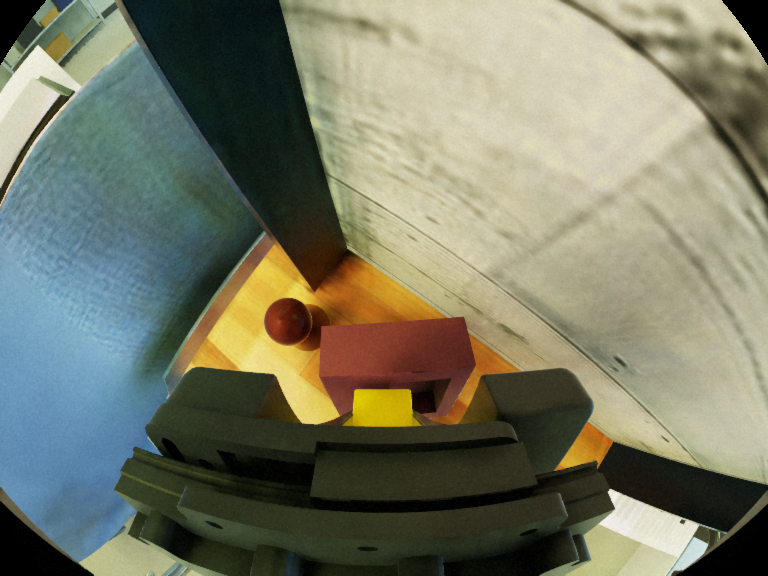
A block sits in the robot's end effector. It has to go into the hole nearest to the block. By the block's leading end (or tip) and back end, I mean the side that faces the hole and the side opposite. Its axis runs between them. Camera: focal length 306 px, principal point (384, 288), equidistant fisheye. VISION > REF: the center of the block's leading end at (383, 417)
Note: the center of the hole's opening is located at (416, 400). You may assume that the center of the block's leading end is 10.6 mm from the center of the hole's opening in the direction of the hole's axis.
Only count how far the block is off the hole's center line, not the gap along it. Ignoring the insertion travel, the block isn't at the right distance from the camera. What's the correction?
Move it farther from the camera.

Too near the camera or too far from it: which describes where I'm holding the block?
Too near the camera.

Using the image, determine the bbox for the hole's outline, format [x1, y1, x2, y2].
[389, 378, 451, 416]

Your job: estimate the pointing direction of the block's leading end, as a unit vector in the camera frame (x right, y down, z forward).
[0.00, -0.58, 0.81]

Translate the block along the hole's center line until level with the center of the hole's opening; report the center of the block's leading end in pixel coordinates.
(381, 401)

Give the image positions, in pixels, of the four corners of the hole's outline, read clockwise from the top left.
(389, 383), (451, 378), (436, 412), (389, 416)

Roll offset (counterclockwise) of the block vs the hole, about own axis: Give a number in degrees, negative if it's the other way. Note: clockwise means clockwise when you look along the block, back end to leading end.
-1

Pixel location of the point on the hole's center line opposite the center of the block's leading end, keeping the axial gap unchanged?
(418, 416)

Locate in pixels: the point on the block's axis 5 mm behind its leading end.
(383, 425)

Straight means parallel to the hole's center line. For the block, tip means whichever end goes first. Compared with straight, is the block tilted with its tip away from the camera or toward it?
It's tilted with its tip away from the camera.

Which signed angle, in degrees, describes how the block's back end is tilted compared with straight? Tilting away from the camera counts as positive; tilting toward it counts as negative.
-15°

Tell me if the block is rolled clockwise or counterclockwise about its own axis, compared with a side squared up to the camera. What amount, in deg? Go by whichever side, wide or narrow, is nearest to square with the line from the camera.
1° counterclockwise

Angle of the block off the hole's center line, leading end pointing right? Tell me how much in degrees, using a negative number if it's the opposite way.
3

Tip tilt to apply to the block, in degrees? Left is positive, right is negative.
+3°
